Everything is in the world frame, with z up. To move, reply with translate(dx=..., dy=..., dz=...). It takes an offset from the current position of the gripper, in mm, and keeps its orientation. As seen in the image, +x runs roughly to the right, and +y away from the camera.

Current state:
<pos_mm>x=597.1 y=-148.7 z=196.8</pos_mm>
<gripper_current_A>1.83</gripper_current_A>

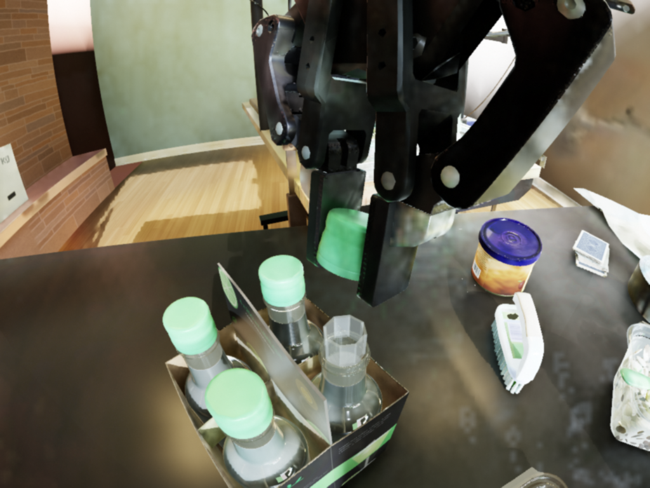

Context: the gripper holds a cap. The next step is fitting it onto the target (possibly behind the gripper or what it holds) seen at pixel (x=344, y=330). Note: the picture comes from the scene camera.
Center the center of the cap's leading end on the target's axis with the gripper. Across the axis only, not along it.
translate(dx=-0.9, dy=1.2, dz=0.0)
